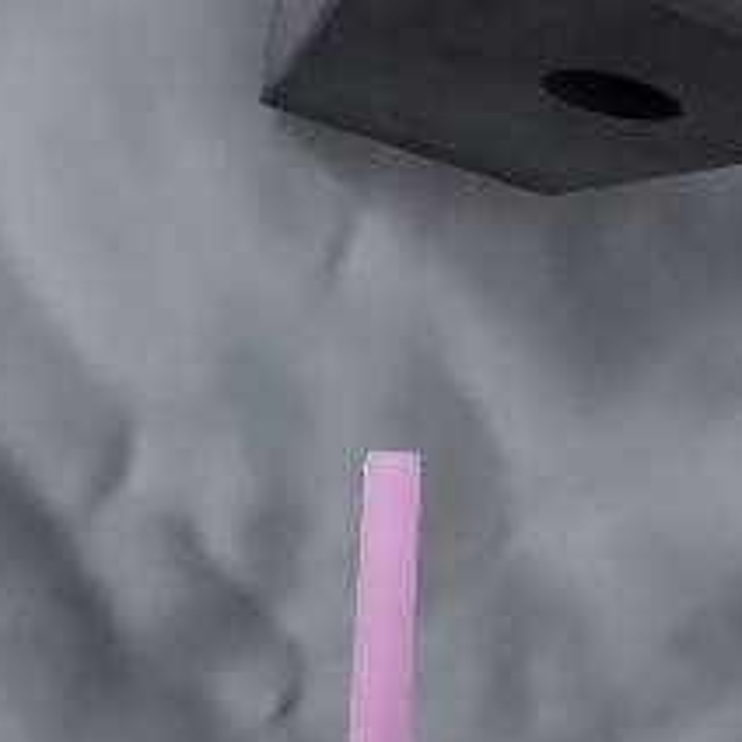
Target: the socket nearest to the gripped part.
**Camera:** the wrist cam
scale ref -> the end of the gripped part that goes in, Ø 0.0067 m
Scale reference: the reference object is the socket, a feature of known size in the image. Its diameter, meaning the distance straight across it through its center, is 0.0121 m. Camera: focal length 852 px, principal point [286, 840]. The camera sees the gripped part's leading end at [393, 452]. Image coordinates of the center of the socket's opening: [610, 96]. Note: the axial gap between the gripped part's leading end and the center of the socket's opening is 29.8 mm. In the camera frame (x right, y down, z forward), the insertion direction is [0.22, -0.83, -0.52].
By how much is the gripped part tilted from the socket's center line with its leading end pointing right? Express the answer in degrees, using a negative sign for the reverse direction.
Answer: -14
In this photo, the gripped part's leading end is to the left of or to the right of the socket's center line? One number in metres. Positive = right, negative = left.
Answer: -0.0096
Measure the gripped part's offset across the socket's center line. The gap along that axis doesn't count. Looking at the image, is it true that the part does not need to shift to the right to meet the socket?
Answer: No
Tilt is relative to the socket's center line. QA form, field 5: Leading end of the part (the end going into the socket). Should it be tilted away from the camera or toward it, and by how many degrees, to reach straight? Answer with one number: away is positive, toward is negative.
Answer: -6°
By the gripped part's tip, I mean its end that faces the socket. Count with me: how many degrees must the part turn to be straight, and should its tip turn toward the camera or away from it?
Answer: 6 degrees, toward the camera.
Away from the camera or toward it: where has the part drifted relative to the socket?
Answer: Toward it
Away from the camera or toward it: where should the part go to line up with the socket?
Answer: Away from it
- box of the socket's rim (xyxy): [541, 69, 683, 121]
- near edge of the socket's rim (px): [621, 76]
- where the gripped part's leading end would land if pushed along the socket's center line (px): [498, 60]
